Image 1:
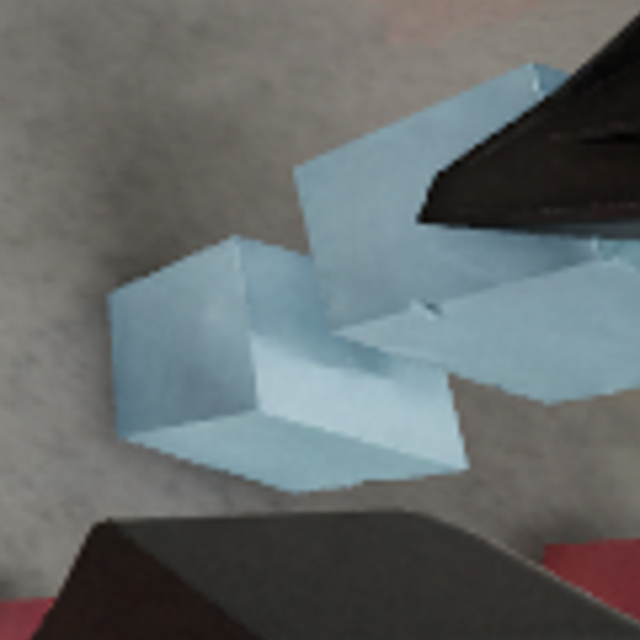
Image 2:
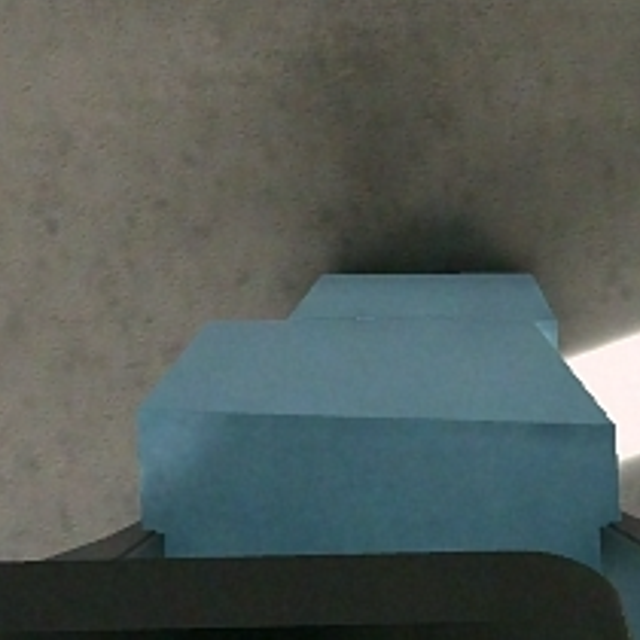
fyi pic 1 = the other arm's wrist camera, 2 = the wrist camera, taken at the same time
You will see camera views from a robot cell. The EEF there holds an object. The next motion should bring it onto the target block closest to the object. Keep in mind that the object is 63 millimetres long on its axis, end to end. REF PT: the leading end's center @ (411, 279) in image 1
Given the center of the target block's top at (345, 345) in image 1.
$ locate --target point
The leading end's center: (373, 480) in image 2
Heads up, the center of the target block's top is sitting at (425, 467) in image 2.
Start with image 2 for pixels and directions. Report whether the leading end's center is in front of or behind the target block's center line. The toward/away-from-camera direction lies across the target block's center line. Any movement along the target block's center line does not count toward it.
in front

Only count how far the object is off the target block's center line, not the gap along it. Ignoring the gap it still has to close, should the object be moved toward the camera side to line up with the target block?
No

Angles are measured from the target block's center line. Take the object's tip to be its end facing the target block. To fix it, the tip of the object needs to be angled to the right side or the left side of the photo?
It needs to be angled to the right side.
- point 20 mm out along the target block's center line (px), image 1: (408, 327)
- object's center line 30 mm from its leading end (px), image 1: (533, 242)
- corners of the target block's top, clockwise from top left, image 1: (234, 234), (426, 283), (472, 471), (259, 411)
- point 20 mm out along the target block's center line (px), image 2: (422, 504)
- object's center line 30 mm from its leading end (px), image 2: (374, 549)
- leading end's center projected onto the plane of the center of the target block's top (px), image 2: (384, 423)
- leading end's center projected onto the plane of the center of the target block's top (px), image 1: (312, 312)

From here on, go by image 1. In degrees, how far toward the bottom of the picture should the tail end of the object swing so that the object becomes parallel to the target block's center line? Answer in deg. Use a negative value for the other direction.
-2
